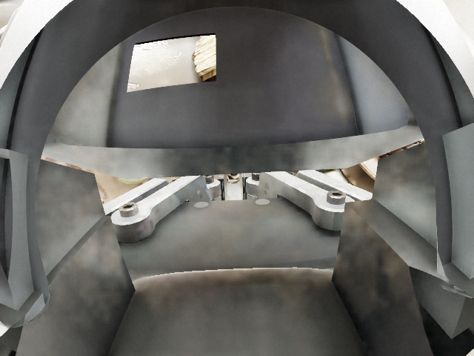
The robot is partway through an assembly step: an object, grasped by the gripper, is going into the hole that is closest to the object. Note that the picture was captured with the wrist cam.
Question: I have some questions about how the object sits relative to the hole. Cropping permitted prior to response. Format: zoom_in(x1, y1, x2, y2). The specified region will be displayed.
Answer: zoom_in(180, 140, 280, 240)
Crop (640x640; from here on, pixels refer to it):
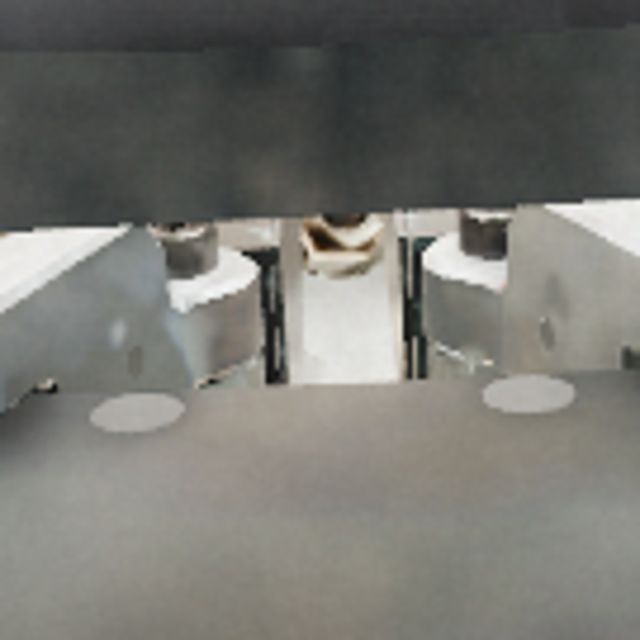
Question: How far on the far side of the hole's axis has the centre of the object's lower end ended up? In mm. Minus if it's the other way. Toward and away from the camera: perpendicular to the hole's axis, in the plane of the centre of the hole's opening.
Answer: 1
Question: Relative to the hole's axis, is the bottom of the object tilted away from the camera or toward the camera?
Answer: away
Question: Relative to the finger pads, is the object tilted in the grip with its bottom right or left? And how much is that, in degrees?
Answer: Hard to tell from this view: probably between 14 degrees left and 59 degrees right. A closer look or another angle would help.
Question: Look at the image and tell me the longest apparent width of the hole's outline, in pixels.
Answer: 149 px
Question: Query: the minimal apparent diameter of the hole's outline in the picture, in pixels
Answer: 136 px
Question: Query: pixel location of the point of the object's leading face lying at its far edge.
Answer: [355, 157]
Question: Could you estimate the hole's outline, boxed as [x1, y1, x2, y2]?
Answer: [281, 231, 428, 369]
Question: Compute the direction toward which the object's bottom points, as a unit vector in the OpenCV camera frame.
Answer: [-0.09, 0.13, 0.99]
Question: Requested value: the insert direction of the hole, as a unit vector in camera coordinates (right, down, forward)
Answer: [-0.12, 0.40, 0.91]
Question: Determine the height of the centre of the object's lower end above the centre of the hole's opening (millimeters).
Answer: 21 mm
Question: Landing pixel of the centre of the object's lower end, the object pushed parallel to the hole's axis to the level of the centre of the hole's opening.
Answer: [320, 285]
